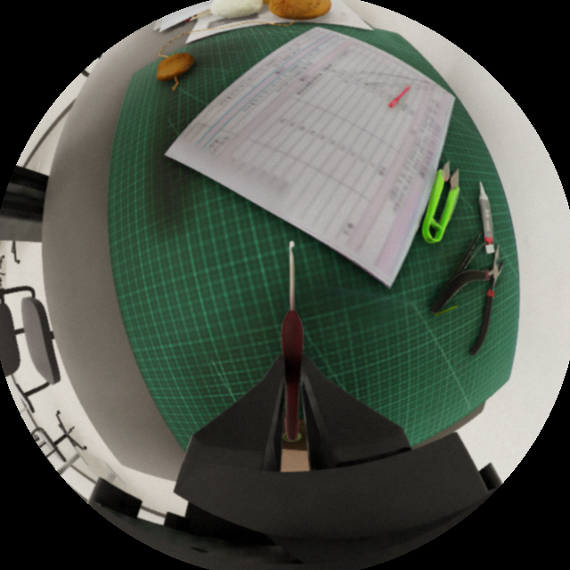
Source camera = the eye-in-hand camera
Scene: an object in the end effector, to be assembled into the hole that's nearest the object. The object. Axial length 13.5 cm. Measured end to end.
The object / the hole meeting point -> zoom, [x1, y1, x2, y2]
[250, 390, 350, 490]
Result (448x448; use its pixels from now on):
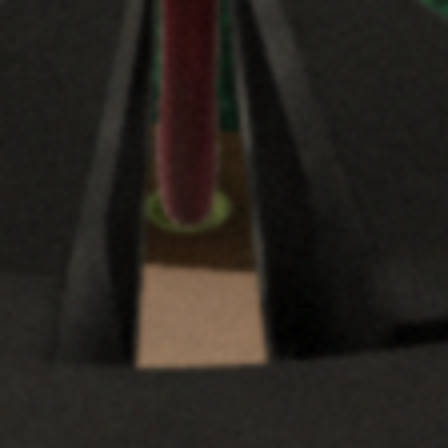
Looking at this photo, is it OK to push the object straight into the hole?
No. Tilt the object's back end 4 degrees away from the camera, pivoting on its leading end. Shift the object 5.4 mm away from the camera. Then push it straight in.
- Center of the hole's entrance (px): (188, 207)
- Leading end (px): (188, 218)
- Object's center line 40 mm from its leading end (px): (189, 49)
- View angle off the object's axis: 38 degrees
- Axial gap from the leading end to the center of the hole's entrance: 2.9 mm
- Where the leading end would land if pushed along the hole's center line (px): (188, 229)
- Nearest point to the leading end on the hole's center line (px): (188, 196)
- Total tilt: 4 degrees
